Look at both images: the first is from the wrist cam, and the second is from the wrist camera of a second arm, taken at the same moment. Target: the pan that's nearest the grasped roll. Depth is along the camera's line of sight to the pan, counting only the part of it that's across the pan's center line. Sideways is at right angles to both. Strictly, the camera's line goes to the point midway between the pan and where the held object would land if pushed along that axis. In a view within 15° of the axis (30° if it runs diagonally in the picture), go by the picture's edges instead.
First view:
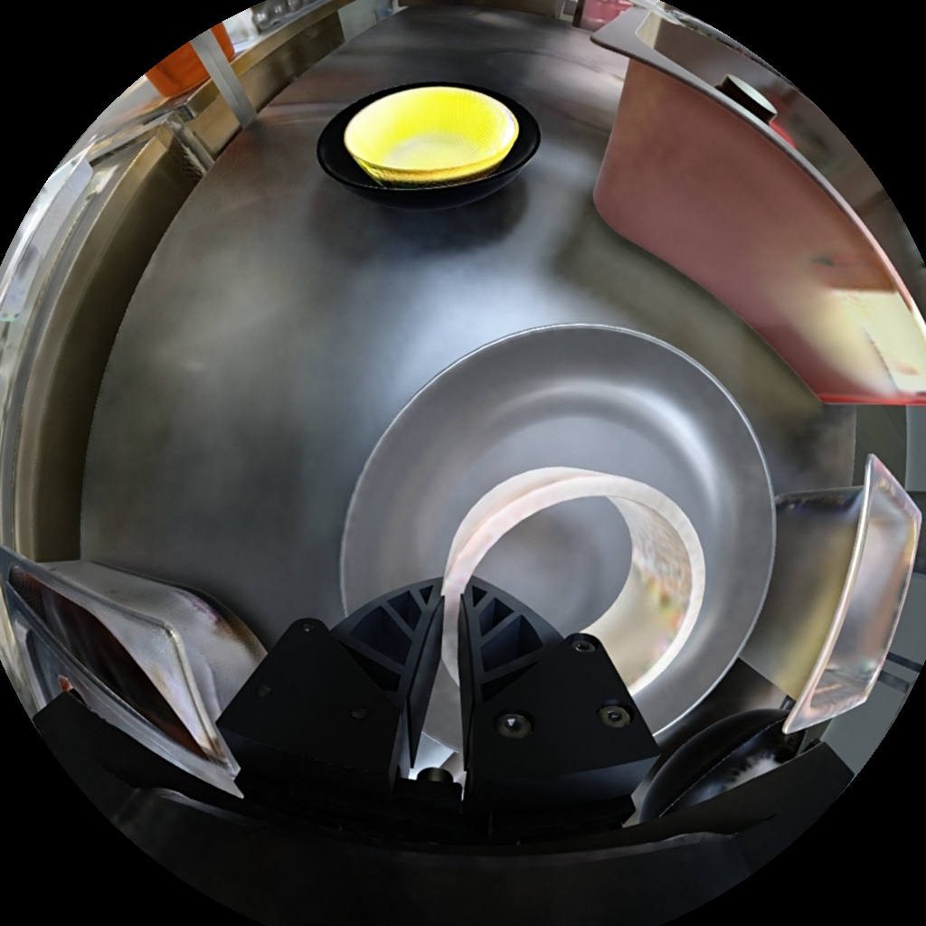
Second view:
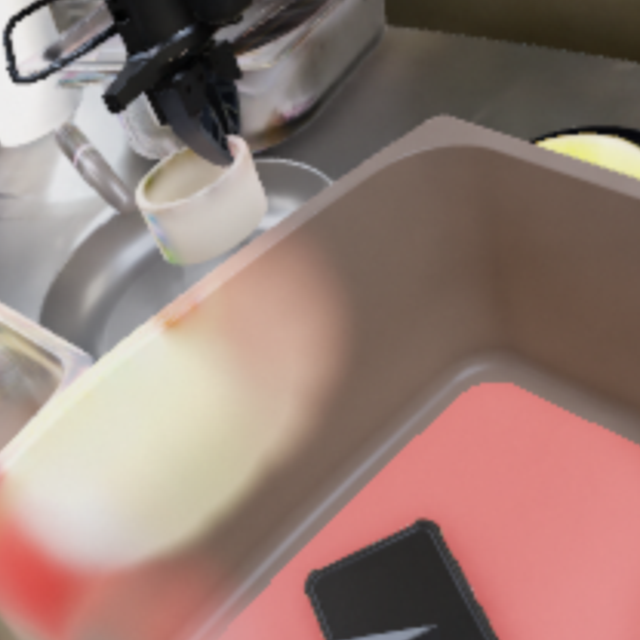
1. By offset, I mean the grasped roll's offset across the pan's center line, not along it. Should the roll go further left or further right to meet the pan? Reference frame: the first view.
right

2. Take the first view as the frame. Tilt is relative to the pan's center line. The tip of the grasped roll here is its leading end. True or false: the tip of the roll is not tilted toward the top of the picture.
False

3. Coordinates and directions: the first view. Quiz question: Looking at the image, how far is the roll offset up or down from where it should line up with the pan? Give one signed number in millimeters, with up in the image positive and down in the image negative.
+11.2 mm
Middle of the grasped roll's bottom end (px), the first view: (551, 569)
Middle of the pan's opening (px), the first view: (608, 584)
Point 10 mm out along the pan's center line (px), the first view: (616, 590)
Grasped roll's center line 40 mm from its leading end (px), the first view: (580, 607)
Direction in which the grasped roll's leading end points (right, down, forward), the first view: [0.00, -0.03, 1.00]
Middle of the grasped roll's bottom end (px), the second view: (213, 225)
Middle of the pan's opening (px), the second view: (183, 257)
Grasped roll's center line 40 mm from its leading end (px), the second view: (193, 179)
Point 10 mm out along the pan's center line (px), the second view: (179, 246)
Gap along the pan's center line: 5.1 mm
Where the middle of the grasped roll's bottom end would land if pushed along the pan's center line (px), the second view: (215, 231)
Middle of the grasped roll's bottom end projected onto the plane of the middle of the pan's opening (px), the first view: (548, 565)

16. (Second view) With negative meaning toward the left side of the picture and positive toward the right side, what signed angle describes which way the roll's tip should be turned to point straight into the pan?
-2°

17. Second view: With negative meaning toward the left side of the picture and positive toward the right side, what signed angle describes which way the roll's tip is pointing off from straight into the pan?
+2°
